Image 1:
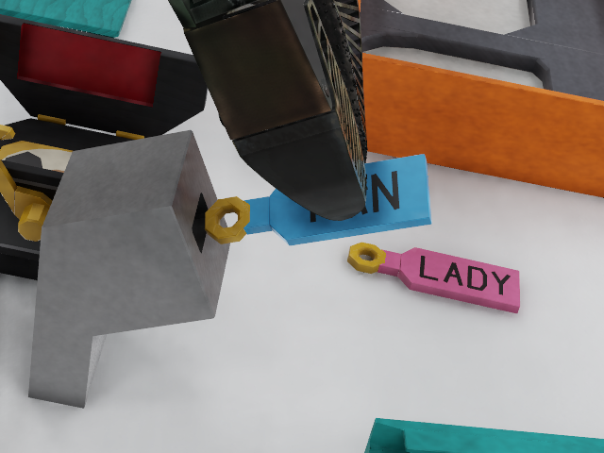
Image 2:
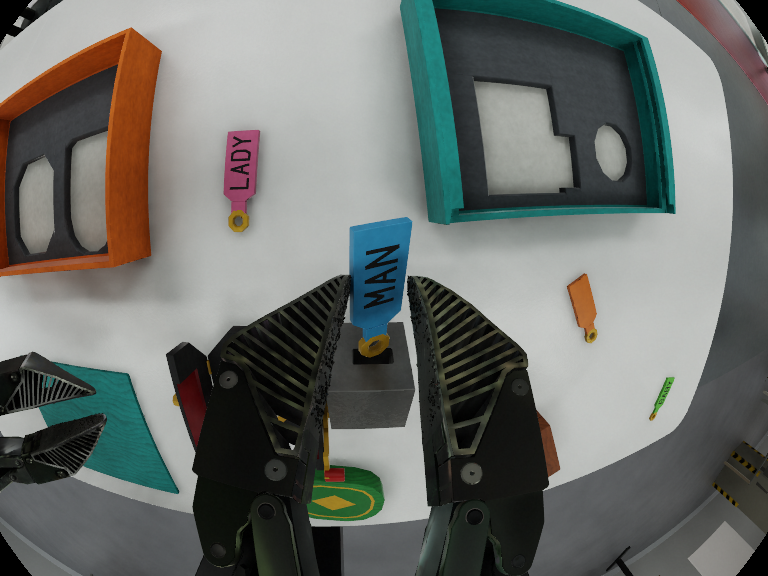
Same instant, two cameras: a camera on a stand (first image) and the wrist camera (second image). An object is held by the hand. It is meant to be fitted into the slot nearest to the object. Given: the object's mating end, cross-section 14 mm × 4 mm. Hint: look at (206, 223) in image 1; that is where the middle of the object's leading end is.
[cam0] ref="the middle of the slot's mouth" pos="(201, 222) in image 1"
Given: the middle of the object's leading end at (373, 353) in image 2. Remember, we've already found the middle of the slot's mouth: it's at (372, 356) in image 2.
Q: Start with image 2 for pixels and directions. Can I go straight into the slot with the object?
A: Not yet. Turn the object 22 degrees clockwise, as seen from its rear end. Then guide it straight in.
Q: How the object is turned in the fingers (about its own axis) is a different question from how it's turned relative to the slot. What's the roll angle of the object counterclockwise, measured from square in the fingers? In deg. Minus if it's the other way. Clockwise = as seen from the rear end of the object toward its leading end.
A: 28
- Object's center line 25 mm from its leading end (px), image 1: (287, 210)
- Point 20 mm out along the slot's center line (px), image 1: (265, 211)
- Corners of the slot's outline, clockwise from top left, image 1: (201, 190), (210, 215), (201, 255), (191, 229)
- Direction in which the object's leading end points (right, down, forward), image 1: [-0.97, 0.15, 0.21]
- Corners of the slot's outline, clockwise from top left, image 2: (351, 348), (392, 347), (394, 363), (352, 364)
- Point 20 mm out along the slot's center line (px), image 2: (374, 327)
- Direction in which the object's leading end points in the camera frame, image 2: [-0.06, 0.78, 0.63]
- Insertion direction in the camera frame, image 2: [-0.07, 0.77, 0.63]
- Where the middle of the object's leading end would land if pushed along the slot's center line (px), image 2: (373, 355)
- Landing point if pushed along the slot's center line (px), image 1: (201, 224)
